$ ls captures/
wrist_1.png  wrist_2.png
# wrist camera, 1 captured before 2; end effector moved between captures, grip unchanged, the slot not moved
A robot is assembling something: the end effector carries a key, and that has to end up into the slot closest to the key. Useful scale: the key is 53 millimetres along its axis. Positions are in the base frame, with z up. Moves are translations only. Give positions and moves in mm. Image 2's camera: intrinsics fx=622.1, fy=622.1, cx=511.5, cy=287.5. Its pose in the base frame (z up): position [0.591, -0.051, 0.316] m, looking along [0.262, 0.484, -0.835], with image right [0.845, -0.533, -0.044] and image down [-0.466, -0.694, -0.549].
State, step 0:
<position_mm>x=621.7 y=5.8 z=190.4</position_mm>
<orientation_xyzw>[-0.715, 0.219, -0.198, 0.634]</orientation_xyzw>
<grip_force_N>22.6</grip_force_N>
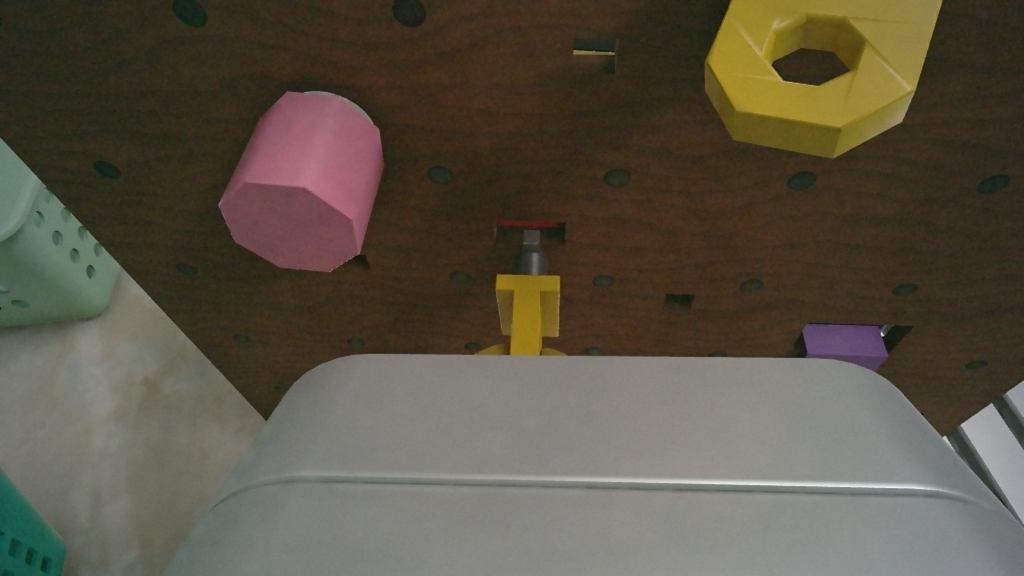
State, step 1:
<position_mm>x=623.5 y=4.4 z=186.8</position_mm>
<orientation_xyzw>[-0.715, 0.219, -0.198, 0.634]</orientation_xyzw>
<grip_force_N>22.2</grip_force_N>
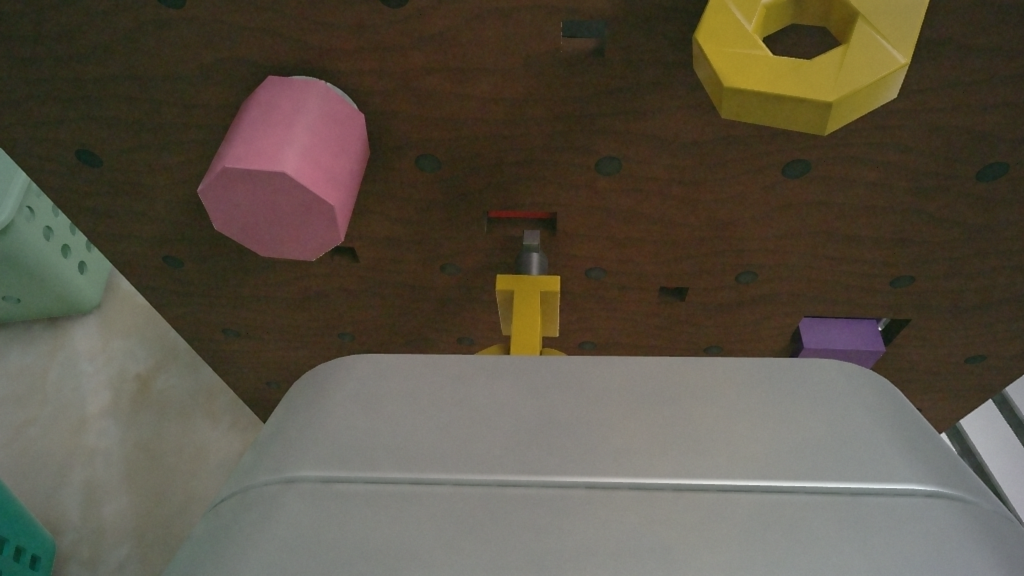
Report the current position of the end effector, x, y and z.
x=623.5 y=4.4 z=186.8

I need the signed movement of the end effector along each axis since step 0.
x=1.8 y=-1.4 z=-3.6

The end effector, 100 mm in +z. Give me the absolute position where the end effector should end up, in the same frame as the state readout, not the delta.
x=623.5 y=4.4 z=286.8
